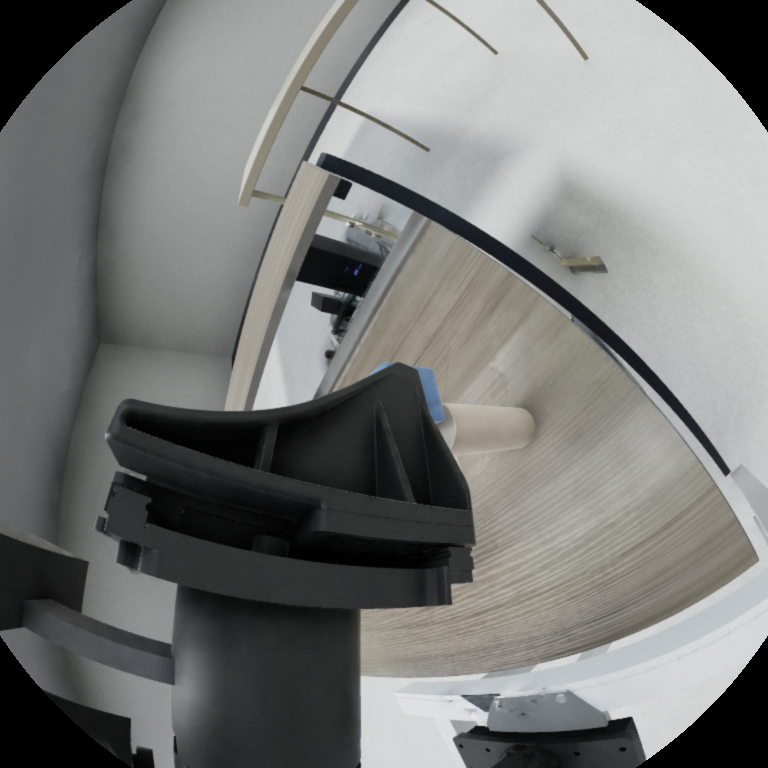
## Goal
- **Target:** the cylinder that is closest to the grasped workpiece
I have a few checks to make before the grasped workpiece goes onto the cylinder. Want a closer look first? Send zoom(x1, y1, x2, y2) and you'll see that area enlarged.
zoom(340, 300, 520, 480)
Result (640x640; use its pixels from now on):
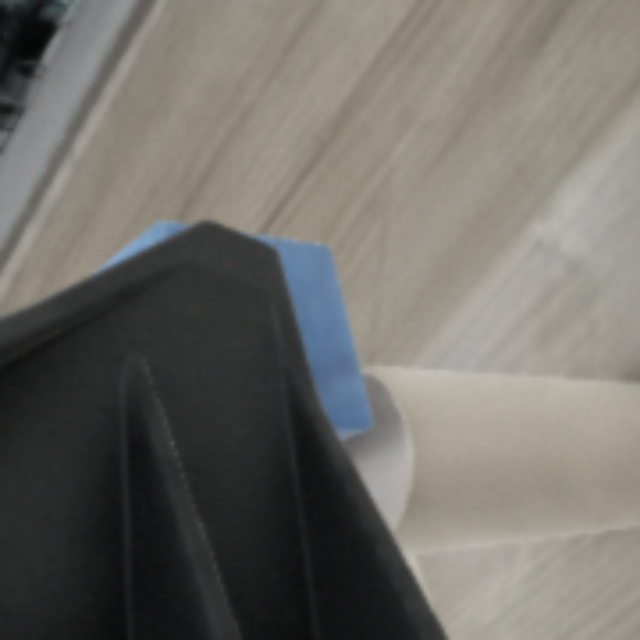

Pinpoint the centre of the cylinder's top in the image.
x=336, y=463

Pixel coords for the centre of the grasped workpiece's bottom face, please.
x=284, y=370

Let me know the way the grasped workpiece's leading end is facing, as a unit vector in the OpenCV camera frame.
[0.82, 0.08, 0.57]

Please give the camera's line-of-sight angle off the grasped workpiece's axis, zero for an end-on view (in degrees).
49

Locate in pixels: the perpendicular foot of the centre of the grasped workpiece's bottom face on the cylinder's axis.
x=280, y=463

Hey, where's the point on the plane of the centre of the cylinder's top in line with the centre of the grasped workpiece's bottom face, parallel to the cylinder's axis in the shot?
x=339, y=373

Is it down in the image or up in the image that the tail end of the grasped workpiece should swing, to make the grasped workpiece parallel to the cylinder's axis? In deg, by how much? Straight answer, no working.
0°

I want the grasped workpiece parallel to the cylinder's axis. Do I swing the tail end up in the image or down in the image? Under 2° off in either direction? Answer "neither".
neither

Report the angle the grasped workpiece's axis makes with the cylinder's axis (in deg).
1
